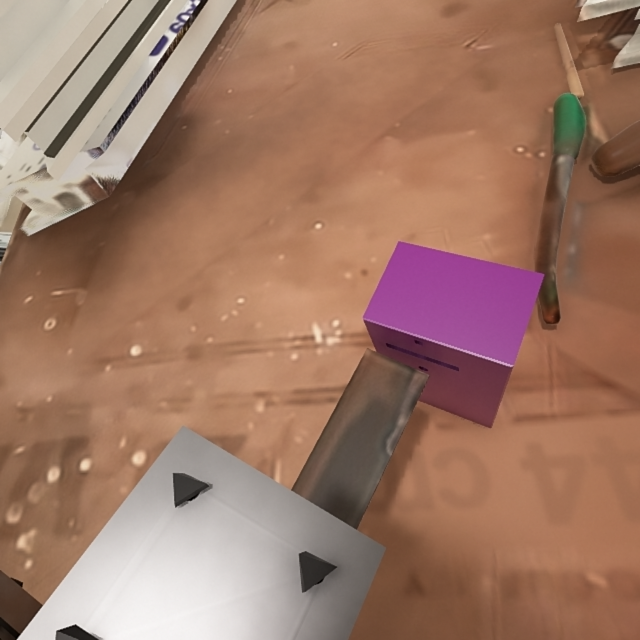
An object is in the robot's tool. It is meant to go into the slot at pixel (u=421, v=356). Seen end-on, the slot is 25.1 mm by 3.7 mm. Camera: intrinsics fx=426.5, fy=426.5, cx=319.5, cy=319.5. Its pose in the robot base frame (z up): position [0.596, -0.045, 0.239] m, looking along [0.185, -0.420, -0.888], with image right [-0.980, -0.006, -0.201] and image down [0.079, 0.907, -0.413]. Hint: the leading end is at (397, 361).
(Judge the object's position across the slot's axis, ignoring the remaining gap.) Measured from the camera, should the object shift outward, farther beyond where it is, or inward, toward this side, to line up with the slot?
Inward

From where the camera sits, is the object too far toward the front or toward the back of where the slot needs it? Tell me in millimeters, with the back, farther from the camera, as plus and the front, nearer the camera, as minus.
+2.9 mm

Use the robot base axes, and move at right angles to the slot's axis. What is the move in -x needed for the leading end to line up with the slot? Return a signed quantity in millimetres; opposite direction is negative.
6.1

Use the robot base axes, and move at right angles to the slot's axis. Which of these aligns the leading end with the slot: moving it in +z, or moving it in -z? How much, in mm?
+z, 1.9 mm

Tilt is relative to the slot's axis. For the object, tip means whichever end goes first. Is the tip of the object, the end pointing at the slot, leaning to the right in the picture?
Yes

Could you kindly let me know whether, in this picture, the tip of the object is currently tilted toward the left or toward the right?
The tip is tilted toward the right.

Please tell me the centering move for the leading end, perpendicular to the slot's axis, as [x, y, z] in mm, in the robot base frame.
[-6.1, 3.0, 1.9]

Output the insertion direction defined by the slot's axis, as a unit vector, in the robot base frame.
[-0.44, -0.90, 0.00]

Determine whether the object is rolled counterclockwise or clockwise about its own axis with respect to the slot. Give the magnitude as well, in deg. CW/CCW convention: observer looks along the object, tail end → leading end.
clockwise, 4 degrees

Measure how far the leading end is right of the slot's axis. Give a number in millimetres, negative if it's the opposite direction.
-6.5

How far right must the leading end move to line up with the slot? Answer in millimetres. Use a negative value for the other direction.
6.5

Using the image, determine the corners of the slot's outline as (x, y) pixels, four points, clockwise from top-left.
(385, 342), (459, 367), (458, 371), (386, 346)

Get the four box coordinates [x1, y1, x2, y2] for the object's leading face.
[367, 347, 429, 376]

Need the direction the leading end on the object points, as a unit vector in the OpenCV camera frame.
[0.48, -0.82, 0.30]

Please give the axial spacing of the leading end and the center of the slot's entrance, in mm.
3.9 mm

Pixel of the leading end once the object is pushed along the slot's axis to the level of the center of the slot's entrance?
(401, 351)

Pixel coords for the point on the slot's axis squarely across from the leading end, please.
(416, 367)
